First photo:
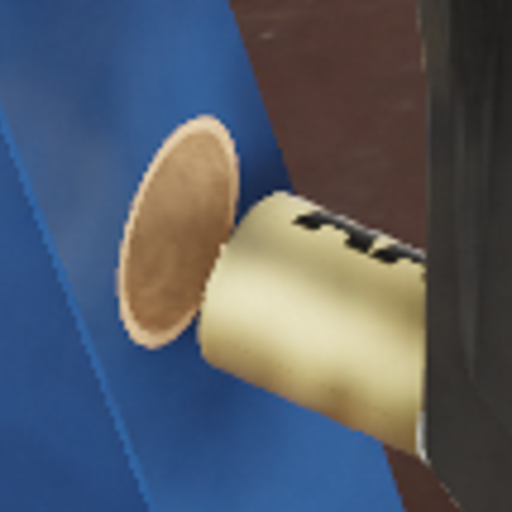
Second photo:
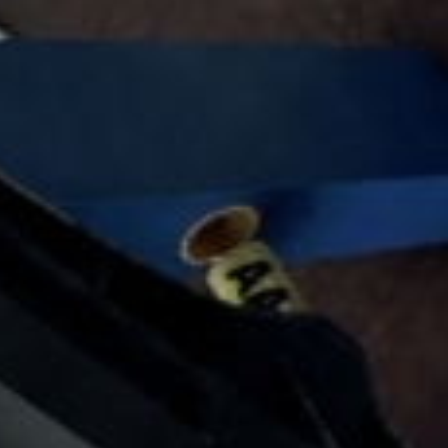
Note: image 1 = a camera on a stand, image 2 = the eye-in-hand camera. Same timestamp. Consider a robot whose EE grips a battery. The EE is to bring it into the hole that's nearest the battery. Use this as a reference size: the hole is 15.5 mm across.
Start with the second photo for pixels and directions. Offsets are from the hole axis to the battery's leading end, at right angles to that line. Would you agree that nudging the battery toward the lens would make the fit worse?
No
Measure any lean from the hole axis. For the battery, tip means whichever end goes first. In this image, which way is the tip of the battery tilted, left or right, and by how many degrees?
Left, 3 degrees
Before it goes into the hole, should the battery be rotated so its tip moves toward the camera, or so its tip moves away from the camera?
It should be rotated so its tip moves away from the camera.
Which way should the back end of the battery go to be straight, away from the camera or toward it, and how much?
Toward the camera, 8 degrees.
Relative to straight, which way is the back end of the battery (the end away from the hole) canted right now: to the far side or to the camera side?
Far side
